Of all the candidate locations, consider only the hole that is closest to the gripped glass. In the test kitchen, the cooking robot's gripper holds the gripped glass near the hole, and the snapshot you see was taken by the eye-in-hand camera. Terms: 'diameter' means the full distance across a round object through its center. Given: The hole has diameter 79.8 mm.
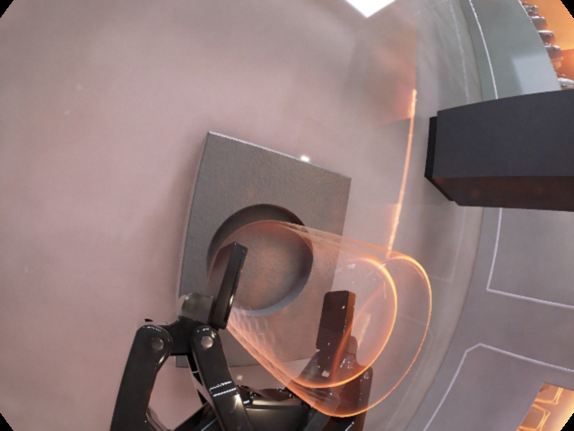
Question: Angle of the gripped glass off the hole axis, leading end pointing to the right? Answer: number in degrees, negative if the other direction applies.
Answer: -1
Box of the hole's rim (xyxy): [206, 204, 313, 316]
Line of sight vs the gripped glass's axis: 29°
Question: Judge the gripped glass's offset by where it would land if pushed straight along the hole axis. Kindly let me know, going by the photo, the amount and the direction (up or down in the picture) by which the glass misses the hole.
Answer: Down, 8.6 mm
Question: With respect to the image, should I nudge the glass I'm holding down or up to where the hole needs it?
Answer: up
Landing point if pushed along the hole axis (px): (260, 275)
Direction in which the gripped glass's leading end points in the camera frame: [-0.49, -0.01, 0.87]
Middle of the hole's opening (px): (264, 262)
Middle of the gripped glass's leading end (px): (268, 281)
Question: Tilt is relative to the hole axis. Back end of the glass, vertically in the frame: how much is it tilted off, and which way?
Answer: 2°, up
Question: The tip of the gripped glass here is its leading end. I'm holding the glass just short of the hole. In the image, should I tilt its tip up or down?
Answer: Up
